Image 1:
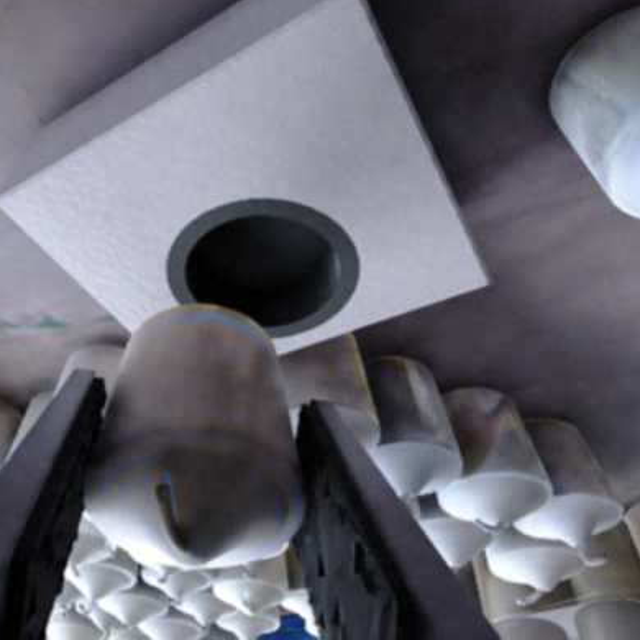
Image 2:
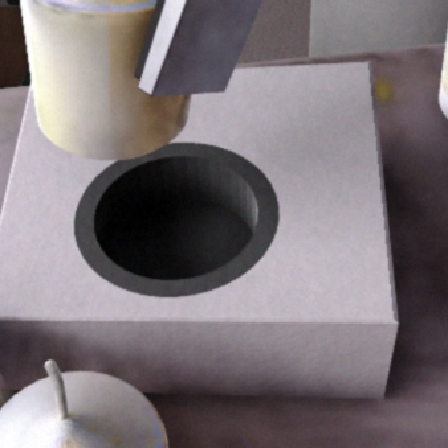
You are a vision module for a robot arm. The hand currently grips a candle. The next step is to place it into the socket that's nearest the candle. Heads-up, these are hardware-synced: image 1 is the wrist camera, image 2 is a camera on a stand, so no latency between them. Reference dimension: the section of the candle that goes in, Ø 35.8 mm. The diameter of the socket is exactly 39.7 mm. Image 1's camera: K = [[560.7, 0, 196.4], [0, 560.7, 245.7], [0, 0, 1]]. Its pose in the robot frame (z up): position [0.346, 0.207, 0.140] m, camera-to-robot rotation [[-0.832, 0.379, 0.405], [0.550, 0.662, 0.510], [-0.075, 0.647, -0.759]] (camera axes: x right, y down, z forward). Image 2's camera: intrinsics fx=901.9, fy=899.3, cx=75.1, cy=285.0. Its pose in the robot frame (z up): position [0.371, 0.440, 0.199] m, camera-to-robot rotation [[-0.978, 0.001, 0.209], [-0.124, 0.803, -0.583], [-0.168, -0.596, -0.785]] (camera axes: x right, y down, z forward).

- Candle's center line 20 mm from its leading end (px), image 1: [197, 429]
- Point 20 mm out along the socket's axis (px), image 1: [262, 335]
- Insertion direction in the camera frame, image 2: [0.17, 0.60, 0.79]
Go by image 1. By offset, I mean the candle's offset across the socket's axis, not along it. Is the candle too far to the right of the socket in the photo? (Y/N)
N
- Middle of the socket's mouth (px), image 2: [174, 214]
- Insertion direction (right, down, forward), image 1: [0.08, -0.65, 0.76]
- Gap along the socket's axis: 26.6 mm
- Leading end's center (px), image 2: [112, 118]
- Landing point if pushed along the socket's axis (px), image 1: [208, 277]
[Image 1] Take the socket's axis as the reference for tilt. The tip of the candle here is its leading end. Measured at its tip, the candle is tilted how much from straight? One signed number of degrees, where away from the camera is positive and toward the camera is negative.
+9°
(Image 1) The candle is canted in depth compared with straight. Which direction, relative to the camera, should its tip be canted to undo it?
Toward the camera
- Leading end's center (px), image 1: [201, 358]
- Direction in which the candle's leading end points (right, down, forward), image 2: [0.05, 0.68, 0.73]
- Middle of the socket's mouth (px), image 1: [261, 276]
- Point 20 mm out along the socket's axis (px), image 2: [167, 156]
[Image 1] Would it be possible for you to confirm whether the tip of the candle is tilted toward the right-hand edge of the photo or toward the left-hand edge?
It is tilted toward the left-hand edge.
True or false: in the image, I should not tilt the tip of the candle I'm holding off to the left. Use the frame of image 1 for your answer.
True
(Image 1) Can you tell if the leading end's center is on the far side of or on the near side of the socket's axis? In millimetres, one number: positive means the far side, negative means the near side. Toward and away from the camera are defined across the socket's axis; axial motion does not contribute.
1.2
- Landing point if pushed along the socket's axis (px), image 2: [127, 196]
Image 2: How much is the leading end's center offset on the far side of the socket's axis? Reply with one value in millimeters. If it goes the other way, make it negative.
8.6
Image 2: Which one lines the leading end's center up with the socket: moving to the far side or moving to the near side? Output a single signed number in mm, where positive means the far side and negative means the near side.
-8.6
